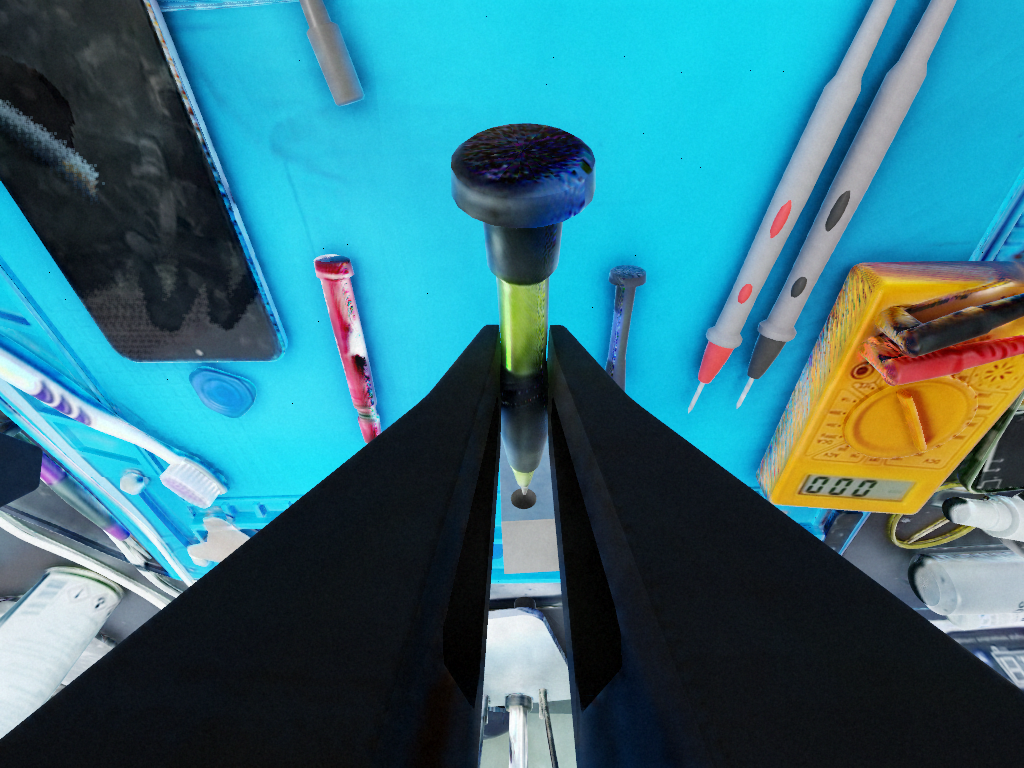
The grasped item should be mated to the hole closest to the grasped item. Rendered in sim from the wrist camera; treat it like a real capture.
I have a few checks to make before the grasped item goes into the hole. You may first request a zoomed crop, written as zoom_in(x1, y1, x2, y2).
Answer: zoom_in(460, 410, 590, 540)
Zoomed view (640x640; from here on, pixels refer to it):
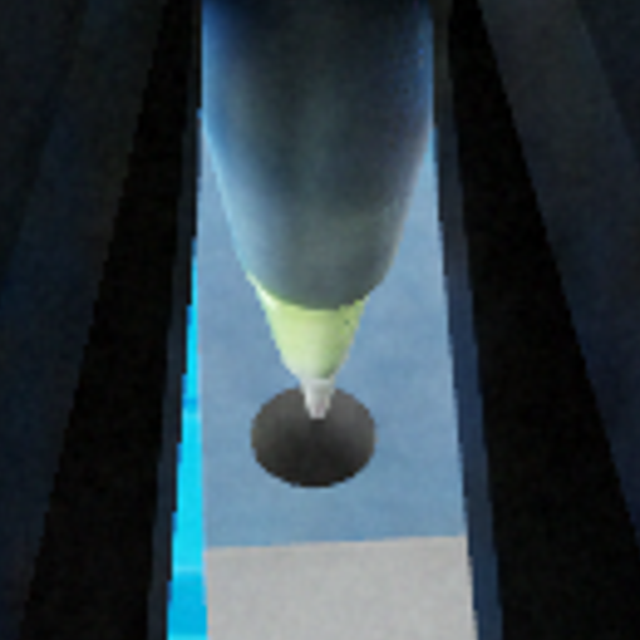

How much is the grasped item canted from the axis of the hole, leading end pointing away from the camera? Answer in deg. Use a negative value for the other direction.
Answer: 20

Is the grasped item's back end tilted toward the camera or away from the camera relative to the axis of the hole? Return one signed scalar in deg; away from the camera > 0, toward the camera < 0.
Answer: -20

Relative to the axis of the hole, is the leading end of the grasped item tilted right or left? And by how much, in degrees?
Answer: 0°

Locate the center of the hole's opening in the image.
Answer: (313,435)

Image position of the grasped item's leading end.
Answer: (317,410)

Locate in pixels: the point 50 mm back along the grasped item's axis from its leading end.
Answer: (313,29)

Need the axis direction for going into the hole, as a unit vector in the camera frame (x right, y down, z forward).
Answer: [0.02, 0.82, 0.57]

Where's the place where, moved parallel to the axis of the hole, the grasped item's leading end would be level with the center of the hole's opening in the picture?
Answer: (318,440)

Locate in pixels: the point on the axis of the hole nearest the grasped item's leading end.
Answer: (313,405)
